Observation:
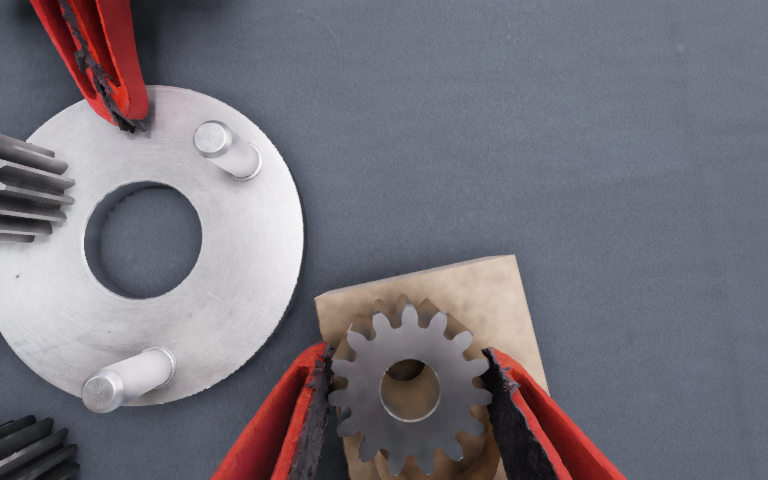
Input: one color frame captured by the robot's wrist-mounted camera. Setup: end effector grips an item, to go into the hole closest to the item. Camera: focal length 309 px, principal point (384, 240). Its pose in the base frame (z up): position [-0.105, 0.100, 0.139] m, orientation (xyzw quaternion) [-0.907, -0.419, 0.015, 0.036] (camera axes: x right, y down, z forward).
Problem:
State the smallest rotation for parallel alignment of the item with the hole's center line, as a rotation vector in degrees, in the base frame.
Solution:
[0, -1, 0]
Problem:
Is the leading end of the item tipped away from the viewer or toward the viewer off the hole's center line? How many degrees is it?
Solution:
toward, 1 degree
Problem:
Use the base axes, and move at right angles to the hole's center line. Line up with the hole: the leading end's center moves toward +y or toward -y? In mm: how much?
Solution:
-y, 9.9 mm
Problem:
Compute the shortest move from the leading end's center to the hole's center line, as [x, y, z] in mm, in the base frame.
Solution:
[29.1, -9.9, 0.0]
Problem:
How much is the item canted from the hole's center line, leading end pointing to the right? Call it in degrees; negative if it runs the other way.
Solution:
0
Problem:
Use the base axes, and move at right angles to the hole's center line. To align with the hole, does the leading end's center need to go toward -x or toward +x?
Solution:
+x
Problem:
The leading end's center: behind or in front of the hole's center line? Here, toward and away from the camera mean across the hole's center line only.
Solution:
in front
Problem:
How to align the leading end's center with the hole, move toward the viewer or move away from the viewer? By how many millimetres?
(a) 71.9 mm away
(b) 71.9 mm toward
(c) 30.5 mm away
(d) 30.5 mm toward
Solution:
c
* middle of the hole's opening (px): (436, 442)
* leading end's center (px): (403, 357)
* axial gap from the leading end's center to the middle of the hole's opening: 2.8 mm
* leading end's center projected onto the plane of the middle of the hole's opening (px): (402, 355)
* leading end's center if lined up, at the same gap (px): (438, 447)
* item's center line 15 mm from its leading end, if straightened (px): (406, 373)
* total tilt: 1 degree
